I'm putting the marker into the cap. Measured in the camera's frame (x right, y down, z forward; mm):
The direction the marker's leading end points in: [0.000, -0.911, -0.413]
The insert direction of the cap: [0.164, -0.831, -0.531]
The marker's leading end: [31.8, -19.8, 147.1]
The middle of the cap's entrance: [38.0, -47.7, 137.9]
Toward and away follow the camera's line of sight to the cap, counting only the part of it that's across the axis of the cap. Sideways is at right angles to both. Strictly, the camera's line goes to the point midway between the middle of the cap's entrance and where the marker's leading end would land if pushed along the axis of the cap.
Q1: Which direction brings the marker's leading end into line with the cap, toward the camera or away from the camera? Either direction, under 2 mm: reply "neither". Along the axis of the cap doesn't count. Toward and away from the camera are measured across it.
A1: away
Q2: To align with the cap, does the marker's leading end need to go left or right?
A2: left
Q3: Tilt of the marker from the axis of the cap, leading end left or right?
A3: left
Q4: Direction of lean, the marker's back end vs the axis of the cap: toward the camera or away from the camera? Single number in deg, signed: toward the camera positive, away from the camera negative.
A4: +5
